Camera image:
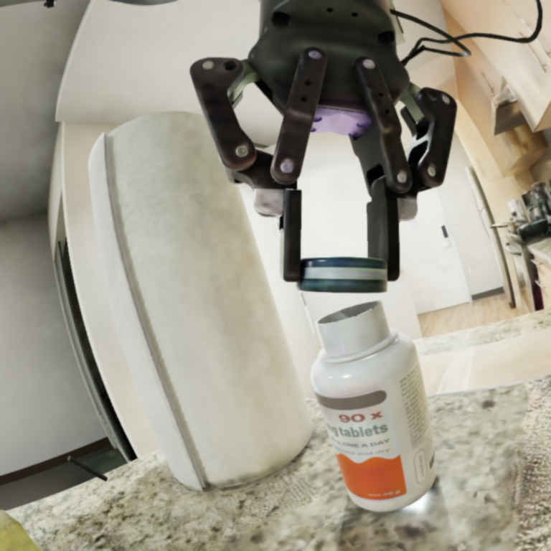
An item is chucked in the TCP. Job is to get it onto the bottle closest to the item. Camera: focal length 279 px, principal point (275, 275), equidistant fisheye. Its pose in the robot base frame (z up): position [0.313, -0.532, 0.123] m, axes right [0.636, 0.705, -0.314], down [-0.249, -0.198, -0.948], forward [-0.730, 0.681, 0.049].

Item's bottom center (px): (341, 291)
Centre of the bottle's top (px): (348, 312)
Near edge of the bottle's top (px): (349, 318)
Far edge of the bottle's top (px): (346, 307)
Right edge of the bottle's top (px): (381, 301)
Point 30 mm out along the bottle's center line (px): (327, 248)
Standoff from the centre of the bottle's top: 10.1 mm
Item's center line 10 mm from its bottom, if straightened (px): (334, 269)
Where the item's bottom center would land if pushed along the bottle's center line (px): (348, 312)
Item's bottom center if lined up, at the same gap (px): (341, 290)

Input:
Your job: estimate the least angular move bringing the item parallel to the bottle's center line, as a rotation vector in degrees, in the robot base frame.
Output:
[13, -15, 0]

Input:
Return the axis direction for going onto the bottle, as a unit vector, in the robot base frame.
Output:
[0.00, 0.00, -1.00]

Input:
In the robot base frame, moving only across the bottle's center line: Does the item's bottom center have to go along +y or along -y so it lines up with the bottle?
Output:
+y

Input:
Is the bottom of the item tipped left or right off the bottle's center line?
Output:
Left

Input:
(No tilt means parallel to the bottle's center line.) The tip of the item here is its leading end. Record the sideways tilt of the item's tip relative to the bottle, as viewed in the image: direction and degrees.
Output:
Left, 19.6°

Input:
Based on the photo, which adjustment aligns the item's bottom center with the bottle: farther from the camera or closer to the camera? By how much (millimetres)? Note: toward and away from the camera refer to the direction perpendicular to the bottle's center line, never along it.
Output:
Can't tell exactly from this view: probably between 2.0 mm closer and 11.0 mm farther. I'd look again from closer, or from another side.

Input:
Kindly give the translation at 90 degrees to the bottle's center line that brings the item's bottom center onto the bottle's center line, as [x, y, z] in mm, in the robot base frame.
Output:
[-1.1, 1.4, 0.0]
